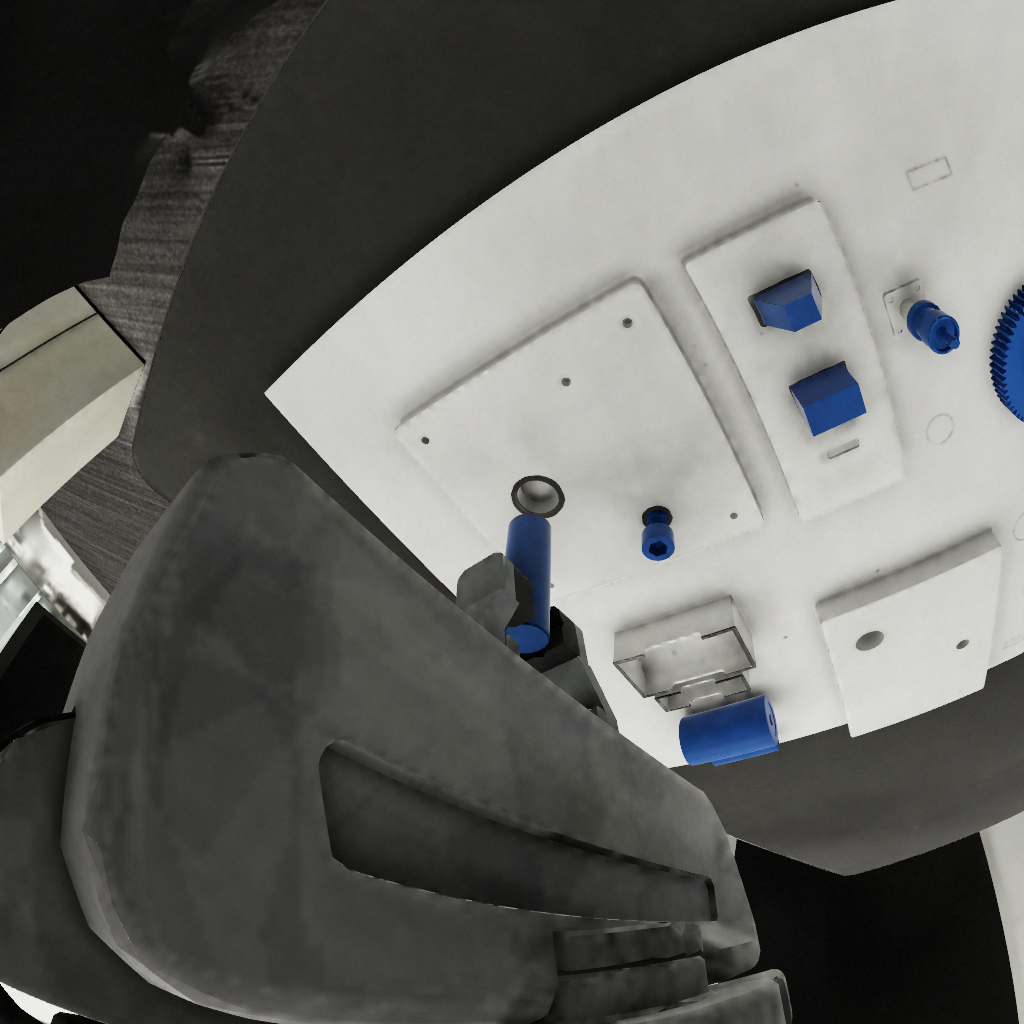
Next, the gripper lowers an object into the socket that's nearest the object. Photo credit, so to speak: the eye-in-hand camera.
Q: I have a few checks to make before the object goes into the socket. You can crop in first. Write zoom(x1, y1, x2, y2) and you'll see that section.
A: zoom(370, 420, 630, 680)
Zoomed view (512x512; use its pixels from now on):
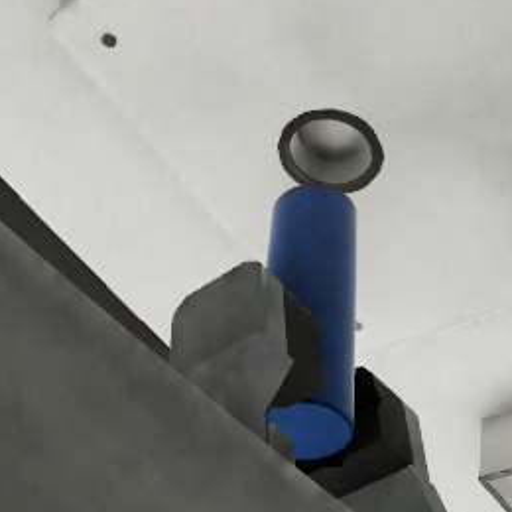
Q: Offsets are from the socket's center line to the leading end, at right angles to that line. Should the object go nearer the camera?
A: No
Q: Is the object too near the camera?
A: Yes
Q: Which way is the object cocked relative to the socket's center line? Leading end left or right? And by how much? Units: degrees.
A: left, 7 deg
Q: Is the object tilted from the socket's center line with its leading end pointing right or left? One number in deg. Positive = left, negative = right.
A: 7
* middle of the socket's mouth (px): [330, 153]
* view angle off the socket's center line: 38 deg
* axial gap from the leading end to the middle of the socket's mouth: 22 mm
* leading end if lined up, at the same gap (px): [313, 221]
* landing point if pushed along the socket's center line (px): [331, 146]
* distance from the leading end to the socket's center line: 2 mm
